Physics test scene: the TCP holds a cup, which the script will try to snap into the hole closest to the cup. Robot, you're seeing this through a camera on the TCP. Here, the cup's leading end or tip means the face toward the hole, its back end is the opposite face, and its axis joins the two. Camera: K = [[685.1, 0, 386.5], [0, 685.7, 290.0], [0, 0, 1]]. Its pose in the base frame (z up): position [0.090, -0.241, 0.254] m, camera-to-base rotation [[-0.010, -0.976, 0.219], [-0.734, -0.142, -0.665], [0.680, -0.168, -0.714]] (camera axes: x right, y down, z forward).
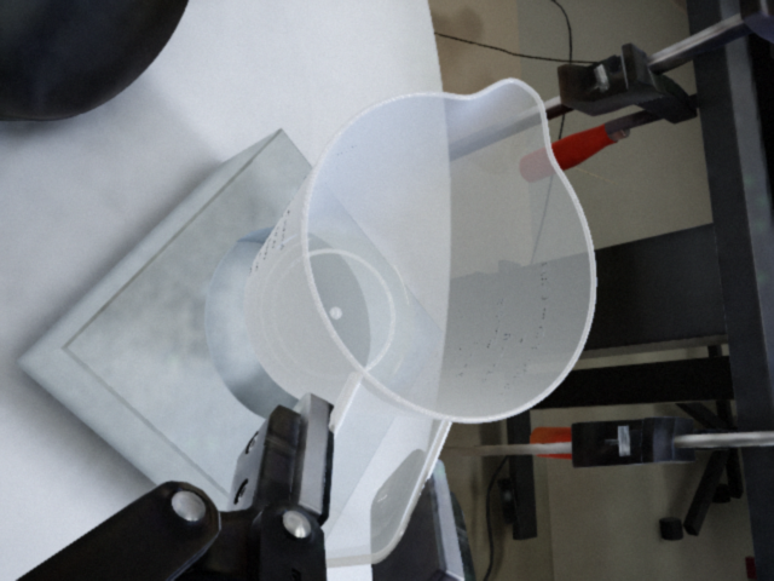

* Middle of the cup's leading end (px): (334, 313)
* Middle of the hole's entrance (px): (295, 323)
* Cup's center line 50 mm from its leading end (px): (398, 281)
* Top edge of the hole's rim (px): (273, 225)
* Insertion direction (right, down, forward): [-0.68, 0.17, 0.71]
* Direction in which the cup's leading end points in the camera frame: [-0.43, 0.21, 0.88]
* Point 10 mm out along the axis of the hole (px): (311, 319)
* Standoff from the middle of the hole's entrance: 22.8 mm
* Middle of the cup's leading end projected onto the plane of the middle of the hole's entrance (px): (296, 322)
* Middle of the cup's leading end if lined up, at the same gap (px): (334, 314)
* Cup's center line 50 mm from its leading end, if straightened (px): (439, 289)
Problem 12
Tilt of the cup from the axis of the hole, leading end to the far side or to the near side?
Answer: Far side
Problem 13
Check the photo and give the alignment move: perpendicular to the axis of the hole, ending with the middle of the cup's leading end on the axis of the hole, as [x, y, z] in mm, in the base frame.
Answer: [-0.4, 0.3, 0.0]
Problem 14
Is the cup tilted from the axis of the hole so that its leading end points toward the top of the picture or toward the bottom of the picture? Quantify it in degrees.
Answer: Down, 5°
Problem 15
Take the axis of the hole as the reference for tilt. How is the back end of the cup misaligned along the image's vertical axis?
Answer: Tilted up
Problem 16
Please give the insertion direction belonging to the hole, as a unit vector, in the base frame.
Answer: [0.00, 0.00, -1.00]
